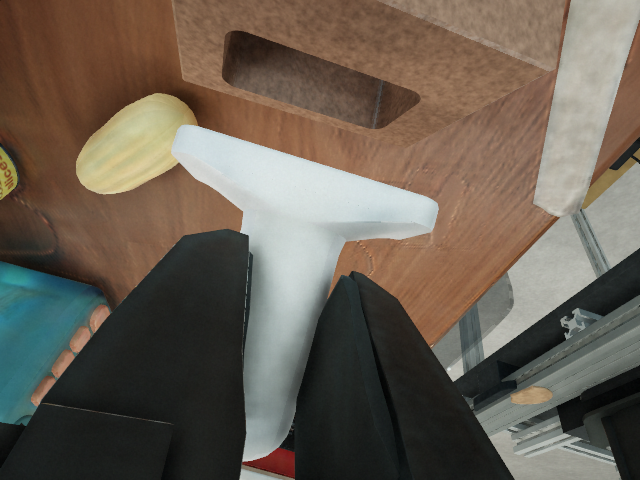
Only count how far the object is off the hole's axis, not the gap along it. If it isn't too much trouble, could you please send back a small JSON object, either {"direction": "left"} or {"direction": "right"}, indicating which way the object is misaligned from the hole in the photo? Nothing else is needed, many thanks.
{"direction": "right"}
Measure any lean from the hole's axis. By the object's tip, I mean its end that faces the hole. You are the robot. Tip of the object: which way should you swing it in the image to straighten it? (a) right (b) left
b
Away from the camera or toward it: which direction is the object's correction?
Away from the camera.
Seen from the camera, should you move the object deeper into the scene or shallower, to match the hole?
Deeper
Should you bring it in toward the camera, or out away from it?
Out away from it
